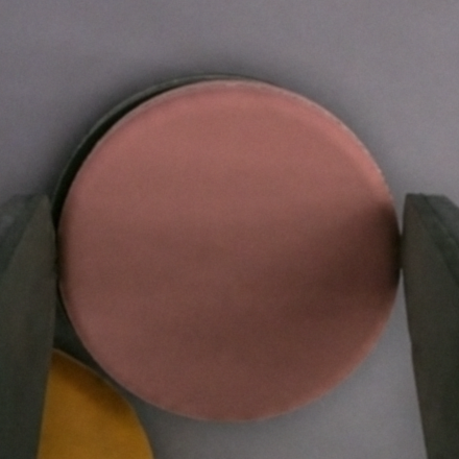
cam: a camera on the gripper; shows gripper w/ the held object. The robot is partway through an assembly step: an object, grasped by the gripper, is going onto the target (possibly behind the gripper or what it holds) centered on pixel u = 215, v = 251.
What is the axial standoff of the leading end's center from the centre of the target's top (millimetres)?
1.9
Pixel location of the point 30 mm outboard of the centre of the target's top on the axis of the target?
(212, 327)
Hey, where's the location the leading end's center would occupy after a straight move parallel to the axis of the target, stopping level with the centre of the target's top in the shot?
(230, 235)
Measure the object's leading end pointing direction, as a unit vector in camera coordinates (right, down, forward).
[0.00, -0.19, 0.98]
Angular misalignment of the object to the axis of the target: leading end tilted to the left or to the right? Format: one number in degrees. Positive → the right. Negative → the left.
1
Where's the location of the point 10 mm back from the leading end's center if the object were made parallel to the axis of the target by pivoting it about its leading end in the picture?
(230, 260)
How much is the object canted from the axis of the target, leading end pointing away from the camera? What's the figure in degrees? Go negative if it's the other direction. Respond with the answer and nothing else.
0
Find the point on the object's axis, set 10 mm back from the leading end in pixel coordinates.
(229, 261)
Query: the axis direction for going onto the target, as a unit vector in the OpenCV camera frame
[-0.02, -0.18, 0.98]
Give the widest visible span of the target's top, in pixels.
338
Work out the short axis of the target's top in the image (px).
322
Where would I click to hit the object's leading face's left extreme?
(67, 236)
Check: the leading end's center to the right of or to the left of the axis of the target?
right
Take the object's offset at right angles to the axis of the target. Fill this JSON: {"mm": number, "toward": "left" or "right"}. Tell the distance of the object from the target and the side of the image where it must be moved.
{"mm": 2.0, "toward": "left"}
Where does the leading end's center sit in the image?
(230, 239)
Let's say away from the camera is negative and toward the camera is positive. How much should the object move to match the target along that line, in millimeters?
-2.4 mm
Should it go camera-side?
No.
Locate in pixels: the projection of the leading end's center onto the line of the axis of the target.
(215, 255)
